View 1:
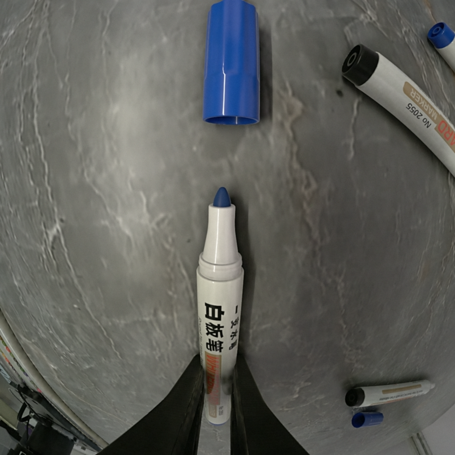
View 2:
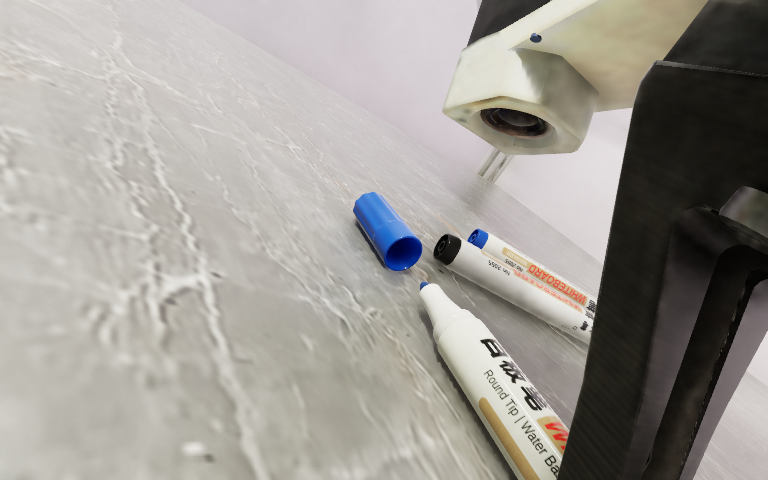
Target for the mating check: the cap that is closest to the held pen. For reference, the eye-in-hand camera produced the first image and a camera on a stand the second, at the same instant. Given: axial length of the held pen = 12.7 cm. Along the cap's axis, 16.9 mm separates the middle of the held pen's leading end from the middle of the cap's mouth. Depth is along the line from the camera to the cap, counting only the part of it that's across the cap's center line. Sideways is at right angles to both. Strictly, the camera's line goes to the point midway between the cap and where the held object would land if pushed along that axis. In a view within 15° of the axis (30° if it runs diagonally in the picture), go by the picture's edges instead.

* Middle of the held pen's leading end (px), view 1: (222, 186)
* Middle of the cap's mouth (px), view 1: (231, 120)
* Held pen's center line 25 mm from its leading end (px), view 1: (220, 273)
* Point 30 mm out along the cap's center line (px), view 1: (228, 235)
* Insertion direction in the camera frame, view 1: [0.02, -0.95, -0.31]
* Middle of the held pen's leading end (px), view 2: (422, 282)
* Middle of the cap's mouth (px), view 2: (403, 254)
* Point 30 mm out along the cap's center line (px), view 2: (446, 312)
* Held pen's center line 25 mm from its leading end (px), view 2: (463, 340)
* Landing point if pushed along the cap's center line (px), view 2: (399, 252)
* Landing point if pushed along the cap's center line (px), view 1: (223, 120)

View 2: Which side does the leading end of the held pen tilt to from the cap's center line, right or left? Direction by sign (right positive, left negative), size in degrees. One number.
+1

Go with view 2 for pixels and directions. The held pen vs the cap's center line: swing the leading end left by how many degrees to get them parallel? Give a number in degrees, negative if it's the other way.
+1

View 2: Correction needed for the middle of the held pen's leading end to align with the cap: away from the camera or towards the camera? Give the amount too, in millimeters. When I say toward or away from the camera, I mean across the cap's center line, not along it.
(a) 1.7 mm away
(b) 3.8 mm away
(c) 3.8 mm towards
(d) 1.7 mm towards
a

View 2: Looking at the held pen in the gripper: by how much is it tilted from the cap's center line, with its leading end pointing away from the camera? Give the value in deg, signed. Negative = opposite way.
+1

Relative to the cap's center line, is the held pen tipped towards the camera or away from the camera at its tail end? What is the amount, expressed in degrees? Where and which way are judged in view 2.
1 degree towards

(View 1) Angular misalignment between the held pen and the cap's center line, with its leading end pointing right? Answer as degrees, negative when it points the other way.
+1
